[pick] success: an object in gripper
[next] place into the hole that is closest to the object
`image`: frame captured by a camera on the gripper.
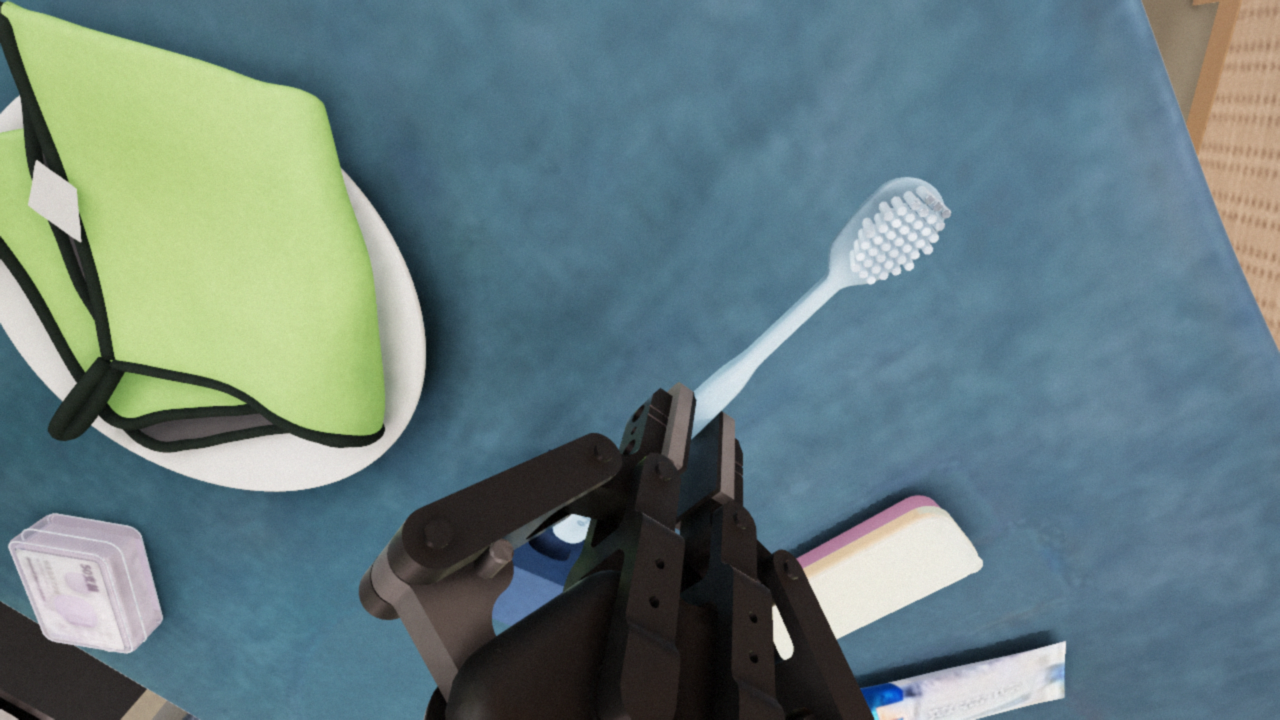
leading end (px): [560, 536]
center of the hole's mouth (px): [549, 545]
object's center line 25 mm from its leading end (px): [592, 509]
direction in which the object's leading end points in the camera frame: [-0.58, 0.61, 0.54]
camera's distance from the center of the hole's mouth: 26.8 cm
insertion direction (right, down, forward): [-0.43, 0.81, 0.41]
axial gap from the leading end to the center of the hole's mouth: 13.8 mm
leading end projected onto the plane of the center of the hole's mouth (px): [548, 558]
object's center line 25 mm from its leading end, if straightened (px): [583, 494]
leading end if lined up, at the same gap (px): [561, 524]

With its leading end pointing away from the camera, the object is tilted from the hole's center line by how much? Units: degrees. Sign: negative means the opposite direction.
10

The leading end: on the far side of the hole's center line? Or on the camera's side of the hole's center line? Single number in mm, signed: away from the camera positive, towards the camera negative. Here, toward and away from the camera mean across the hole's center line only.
-6.9

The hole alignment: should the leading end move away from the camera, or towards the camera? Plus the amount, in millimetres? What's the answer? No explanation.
6.9 mm away

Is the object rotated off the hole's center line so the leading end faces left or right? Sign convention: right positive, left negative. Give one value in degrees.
-14
